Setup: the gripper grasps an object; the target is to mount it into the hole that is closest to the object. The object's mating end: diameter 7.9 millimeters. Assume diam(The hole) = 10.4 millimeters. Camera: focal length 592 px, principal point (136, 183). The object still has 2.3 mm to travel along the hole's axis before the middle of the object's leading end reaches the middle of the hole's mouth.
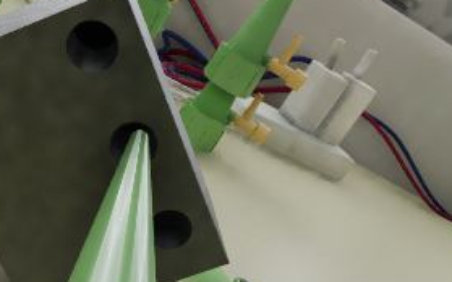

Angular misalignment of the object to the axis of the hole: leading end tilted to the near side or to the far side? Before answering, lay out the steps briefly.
Leading end at (140, 135)
30 mm back along its center line: (123, 226)
If it were straight, that would be at (144, 201)
The difference has a component of 25.1 px to the far side
At about 5.3 px/mm, that's 25.1 / 5.3 = 4.7 mm
Its tail end leans asin(4.7 / 30) = 9° that way, so its leading end points to the near side
Final answer: near side
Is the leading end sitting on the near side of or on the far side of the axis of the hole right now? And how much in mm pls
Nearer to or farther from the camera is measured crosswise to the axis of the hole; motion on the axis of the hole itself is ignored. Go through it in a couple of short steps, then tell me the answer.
Leading end at (140, 135), hole at (133, 145)
Gap along the axis ≈ 2.3 mm
Pushed straight in, it lands at (139, 131)
Its miss has a component of 12.8 px to the near side
Scale that way ≈ 4.37 px/mm
Offset = 12.8 / 4.37 = 2.9 mm
Final answer: 2.9 mm to the near side
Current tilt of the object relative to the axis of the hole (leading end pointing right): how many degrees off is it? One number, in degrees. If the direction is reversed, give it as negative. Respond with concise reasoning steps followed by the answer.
Leading end at (140, 135)
30 mm back along its center line: (123, 226)
If it were straight, that would be at (144, 201)
The difference has a component of 23.2 px left
At about 6.03 px/mm, that's 23.2 / 6.03 = 3.8 mm
Its tail end leans asin(3.8 / 30) = 7° that way, so its leading end points right
Final answer: 7
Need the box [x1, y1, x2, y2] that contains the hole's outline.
[109, 122, 158, 167]
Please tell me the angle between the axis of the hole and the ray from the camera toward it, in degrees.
22
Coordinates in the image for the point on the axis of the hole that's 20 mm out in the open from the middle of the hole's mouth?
(135, 185)
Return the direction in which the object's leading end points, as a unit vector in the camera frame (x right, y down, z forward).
[0.10, -0.57, 0.81]
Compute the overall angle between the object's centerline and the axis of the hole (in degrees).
12
